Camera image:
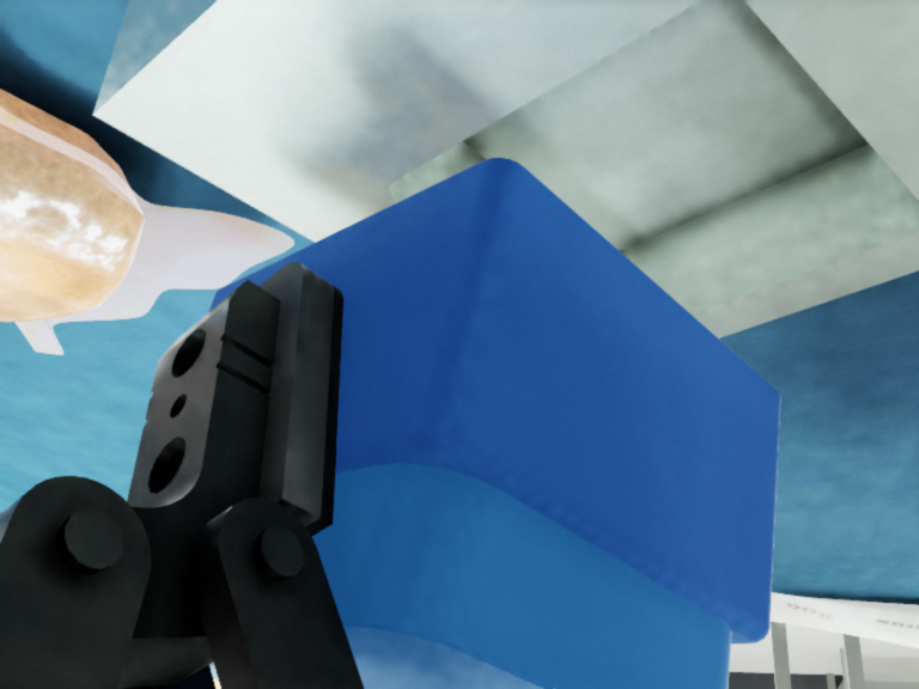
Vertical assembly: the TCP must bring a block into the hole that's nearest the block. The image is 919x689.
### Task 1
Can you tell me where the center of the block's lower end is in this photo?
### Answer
(490,345)
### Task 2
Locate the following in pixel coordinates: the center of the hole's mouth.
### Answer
(658,206)
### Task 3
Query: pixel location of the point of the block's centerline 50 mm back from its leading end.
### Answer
(419,671)
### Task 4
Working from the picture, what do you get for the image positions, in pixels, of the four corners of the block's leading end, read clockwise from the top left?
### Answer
(207,293), (505,148), (789,399), (481,461)
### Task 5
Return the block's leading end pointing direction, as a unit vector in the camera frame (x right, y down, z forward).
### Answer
[0.20, -0.85, 0.49]
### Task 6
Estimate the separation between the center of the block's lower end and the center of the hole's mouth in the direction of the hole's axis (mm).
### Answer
29.3 mm
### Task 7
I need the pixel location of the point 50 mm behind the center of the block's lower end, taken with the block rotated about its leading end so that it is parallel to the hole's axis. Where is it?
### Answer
(471,679)
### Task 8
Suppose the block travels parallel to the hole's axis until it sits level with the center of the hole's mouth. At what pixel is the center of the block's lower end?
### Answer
(499,194)
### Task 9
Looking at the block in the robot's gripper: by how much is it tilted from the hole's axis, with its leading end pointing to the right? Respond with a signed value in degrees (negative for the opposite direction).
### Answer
8
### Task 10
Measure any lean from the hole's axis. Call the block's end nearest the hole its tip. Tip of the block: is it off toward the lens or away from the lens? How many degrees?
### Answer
Away from the lens, 2°
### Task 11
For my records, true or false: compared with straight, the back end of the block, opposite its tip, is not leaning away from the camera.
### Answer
True
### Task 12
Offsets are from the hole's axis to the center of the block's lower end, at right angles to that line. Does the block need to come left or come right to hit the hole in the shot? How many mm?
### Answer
Right, 26.8 mm
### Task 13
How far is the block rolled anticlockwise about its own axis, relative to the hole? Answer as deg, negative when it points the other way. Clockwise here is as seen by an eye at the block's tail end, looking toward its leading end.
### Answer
0
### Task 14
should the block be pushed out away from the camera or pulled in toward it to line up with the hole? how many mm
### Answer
pushed out away from the camera, 3.8 mm
